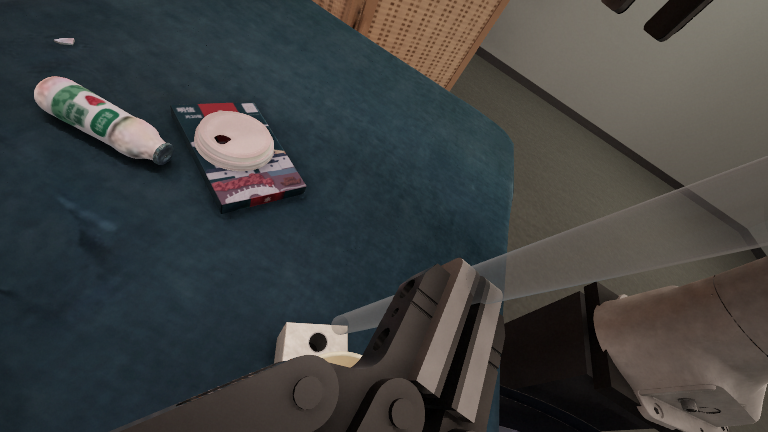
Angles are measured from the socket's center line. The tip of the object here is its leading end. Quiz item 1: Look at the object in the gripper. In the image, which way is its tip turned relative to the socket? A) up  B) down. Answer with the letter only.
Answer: A

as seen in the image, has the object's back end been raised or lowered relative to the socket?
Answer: it's been lowered.

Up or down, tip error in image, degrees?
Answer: Up 11°

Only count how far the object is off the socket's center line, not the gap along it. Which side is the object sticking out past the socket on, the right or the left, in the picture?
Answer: left

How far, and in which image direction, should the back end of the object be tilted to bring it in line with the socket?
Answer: 2° to the left

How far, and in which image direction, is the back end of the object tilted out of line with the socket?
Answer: 2° to the right

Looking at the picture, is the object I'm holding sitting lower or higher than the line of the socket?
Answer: lower

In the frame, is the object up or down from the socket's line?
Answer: It's down from the line in the frame.

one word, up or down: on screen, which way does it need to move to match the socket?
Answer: up
